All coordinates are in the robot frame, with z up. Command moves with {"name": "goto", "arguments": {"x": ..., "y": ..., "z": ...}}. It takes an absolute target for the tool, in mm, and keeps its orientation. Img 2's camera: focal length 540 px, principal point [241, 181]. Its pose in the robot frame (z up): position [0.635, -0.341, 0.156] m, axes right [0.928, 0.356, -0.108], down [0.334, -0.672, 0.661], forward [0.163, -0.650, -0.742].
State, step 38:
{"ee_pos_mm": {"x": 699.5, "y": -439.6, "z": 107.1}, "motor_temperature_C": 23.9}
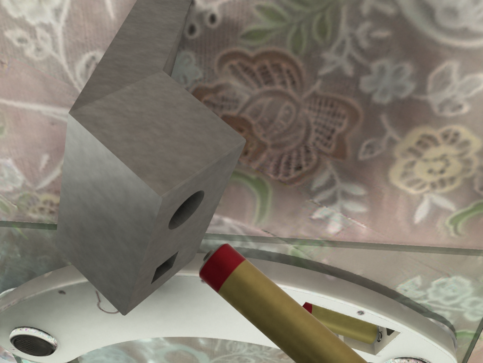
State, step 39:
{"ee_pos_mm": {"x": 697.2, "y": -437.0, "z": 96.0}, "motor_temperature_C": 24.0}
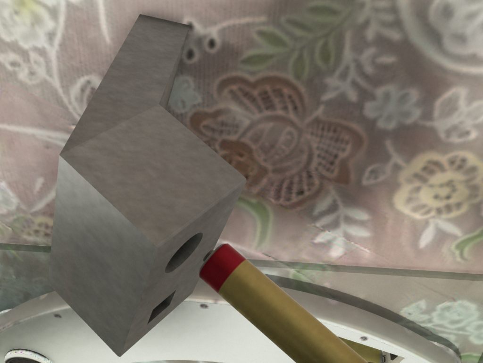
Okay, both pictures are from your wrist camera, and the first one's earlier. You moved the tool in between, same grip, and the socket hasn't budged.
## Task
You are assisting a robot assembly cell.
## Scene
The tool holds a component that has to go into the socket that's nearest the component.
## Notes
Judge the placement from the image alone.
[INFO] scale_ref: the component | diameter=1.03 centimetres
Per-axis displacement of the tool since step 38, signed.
{"x": -2.3, "y": 2.6, "z": -11.1}

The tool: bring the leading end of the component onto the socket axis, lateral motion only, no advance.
{"name": "goto", "arguments": {"x": 696.0, "y": -439.4, "z": 98.0}}

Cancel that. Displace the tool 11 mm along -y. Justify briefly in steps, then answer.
Now at {"x": 697.2, "y": -437.0, "z": 96.0}
Move by {"x": 0.0, "y": -11.0, "z": 0.0}
x: 697.2 + 0.0 = 697.2
y: -437.0 - 11.0 = -448.0
z: 96.0 + 0.0 = 96.0
Final answer: {"name": "goto", "arguments": {"x": 697.2, "y": -448.0, "z": 96.0}}
